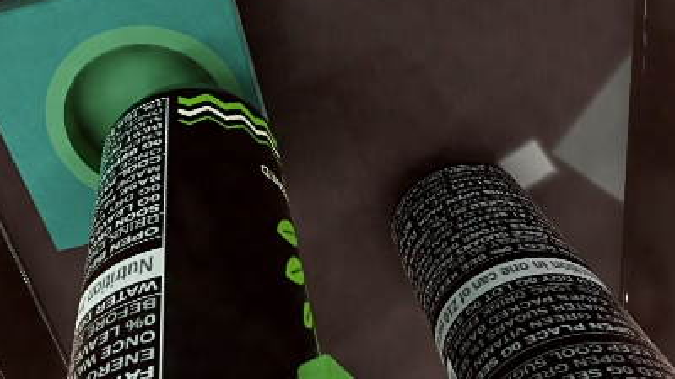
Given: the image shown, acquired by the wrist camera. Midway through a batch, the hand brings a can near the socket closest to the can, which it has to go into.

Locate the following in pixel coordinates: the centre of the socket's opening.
(146, 121)

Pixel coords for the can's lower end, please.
(190, 135)

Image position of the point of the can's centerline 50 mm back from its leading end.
(194, 269)

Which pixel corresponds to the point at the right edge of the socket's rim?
(227, 137)

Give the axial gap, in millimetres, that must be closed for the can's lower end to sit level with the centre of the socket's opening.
8.2 mm

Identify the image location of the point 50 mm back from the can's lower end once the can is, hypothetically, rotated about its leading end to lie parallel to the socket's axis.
(178, 236)

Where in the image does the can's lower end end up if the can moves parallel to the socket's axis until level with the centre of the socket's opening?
(192, 123)

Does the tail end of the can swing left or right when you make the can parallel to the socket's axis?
Left

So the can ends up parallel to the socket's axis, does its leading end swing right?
Yes

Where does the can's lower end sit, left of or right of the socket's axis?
Right

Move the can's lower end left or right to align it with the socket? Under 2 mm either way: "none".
Left

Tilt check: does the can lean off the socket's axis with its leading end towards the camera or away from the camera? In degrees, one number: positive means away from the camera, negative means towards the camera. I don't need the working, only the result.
-11.9

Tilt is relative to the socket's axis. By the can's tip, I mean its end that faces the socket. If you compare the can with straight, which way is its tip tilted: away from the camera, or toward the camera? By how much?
Toward the camera, 11.9 degrees
